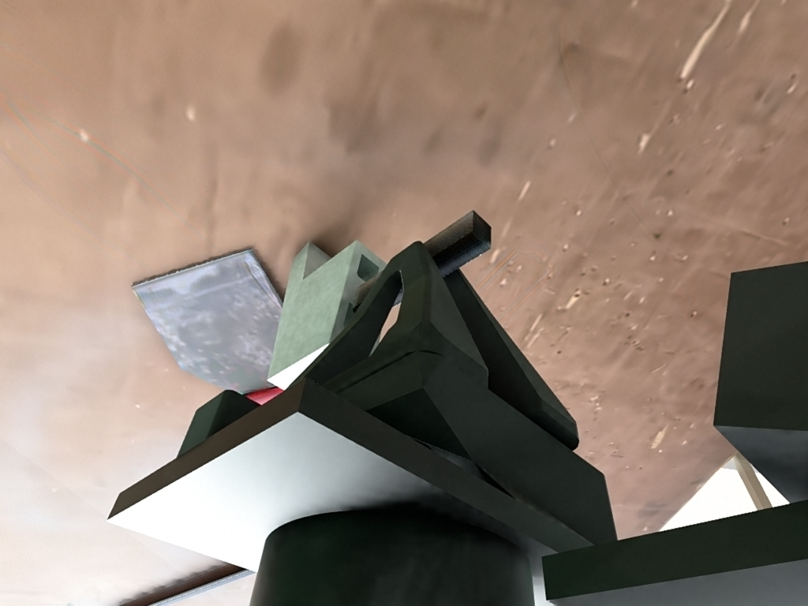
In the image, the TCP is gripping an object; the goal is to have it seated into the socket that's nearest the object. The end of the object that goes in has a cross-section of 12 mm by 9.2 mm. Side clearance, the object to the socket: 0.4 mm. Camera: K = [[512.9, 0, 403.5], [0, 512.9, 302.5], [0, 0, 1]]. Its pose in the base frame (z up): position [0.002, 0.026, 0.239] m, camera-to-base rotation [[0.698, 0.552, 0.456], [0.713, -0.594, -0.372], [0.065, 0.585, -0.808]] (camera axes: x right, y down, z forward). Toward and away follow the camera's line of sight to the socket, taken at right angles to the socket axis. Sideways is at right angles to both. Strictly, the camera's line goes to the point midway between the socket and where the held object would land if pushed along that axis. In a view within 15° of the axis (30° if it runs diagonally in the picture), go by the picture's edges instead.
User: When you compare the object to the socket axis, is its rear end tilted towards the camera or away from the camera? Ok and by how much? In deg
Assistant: 1 degree towards
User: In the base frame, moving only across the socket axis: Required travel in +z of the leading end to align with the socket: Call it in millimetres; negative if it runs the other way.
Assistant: 5.2
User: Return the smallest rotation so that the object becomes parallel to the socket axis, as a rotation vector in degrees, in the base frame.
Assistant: [-1, 0, 0]
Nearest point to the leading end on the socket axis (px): (362, 317)
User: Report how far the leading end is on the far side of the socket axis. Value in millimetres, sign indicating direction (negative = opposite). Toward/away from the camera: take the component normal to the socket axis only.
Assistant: 4.0
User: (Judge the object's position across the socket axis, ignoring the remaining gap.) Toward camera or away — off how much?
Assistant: 4.0 mm away from the camera.
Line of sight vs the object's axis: 50 degrees
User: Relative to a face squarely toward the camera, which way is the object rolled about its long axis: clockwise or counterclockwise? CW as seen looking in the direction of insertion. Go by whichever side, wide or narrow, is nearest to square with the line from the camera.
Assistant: Counterclockwise
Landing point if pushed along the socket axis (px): (356, 309)
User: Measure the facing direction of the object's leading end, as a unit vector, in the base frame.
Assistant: [0.00, -0.96, -0.28]
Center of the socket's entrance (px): (356, 321)
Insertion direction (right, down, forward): [-0.70, 0.42, 0.57]
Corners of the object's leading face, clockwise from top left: (357, 287), (374, 300), (369, 323), (351, 310)
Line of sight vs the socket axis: 49 degrees
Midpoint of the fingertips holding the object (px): (421, 258)
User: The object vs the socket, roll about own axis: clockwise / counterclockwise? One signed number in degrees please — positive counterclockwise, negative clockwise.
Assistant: 1
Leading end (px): (363, 305)
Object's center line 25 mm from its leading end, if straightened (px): (410, 276)
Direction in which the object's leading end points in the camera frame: [-0.70, 0.40, 0.59]
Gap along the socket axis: 4.0 mm
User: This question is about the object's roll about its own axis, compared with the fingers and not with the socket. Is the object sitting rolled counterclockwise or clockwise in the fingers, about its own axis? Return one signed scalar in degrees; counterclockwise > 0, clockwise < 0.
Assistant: 1
